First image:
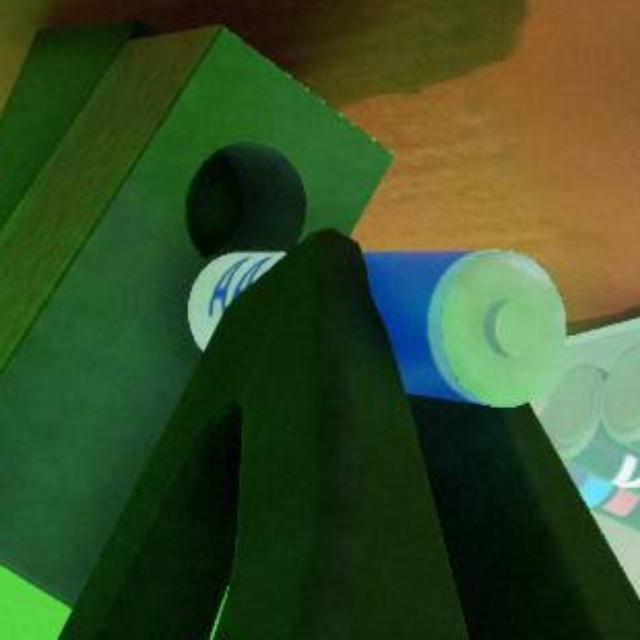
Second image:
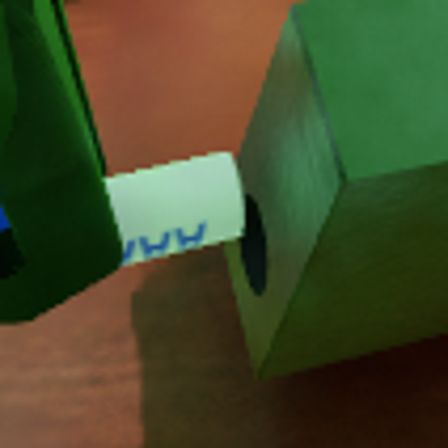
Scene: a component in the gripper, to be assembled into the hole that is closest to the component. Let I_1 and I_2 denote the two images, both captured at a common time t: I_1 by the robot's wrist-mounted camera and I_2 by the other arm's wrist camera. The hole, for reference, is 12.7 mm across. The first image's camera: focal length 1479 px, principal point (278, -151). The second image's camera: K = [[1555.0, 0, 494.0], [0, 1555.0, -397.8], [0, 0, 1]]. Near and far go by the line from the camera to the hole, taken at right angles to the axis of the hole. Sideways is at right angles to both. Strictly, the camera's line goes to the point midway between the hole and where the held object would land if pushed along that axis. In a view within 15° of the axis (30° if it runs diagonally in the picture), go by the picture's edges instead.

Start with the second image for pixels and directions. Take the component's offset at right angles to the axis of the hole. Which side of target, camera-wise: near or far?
Near.
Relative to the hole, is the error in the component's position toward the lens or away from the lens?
Toward the lens
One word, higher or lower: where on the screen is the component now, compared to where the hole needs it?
higher
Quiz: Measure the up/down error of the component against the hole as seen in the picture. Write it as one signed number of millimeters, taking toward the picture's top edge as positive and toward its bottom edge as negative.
+6.5 mm
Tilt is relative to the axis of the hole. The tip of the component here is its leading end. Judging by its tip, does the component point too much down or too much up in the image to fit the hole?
up
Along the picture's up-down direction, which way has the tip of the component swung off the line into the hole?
Upward
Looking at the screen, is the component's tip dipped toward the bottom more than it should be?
No
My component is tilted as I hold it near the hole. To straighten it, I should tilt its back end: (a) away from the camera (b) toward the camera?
b
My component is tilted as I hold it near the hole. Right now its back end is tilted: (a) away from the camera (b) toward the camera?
a
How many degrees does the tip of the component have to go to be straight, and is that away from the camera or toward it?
4.7°, away from the camera
